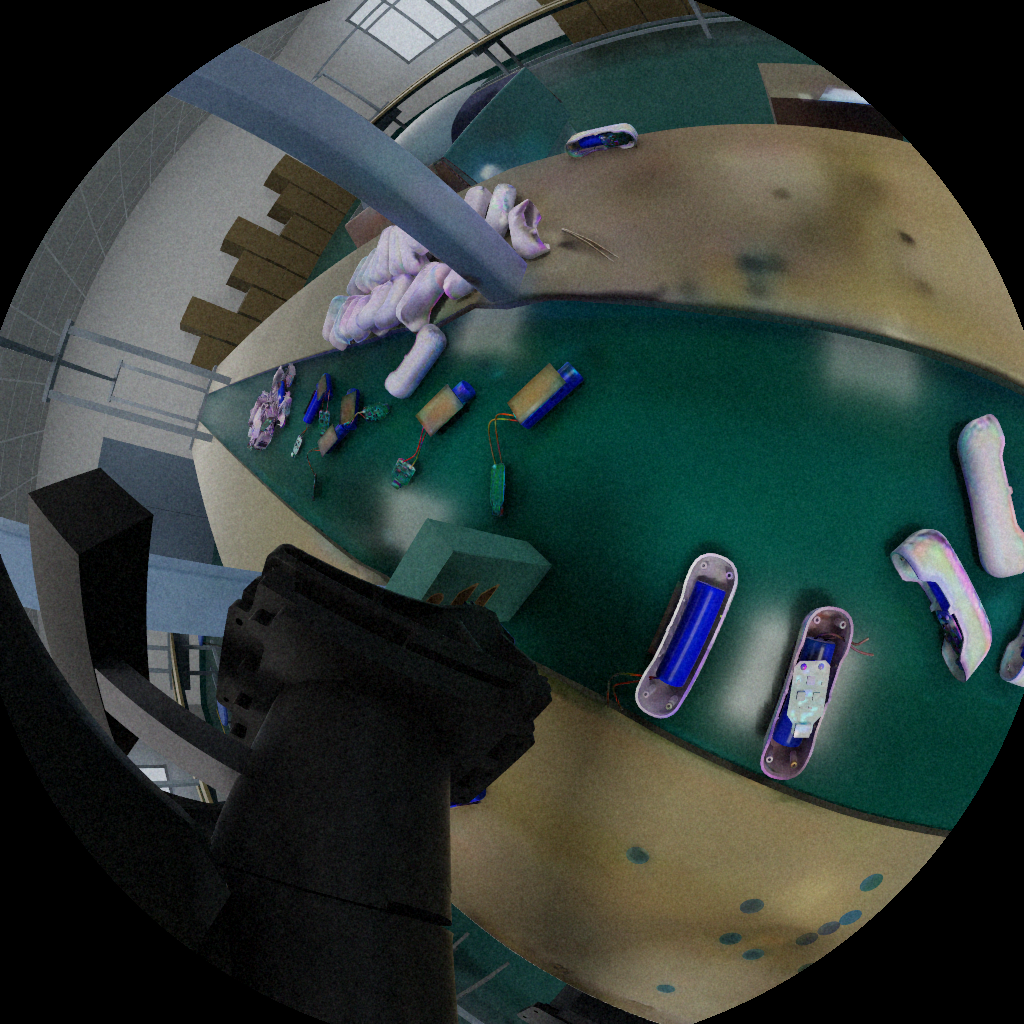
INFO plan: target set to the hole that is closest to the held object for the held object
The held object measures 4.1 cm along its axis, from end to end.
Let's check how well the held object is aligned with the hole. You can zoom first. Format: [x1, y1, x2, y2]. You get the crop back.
[400, 550, 500, 650]
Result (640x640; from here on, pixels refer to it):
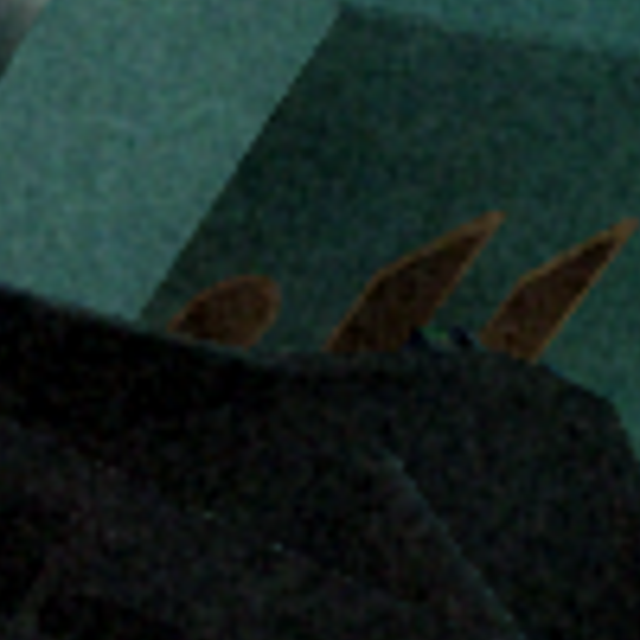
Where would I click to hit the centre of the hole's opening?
(381, 327)
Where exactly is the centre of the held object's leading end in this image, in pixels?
(408, 364)
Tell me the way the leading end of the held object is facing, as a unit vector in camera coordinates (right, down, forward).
[-0.60, -0.51, 0.62]
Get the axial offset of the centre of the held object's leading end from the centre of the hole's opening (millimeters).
4.7 mm
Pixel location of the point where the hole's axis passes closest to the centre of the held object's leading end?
(409, 363)
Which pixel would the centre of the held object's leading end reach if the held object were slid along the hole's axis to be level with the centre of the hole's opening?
(380, 328)
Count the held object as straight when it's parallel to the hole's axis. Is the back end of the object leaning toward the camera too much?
Yes
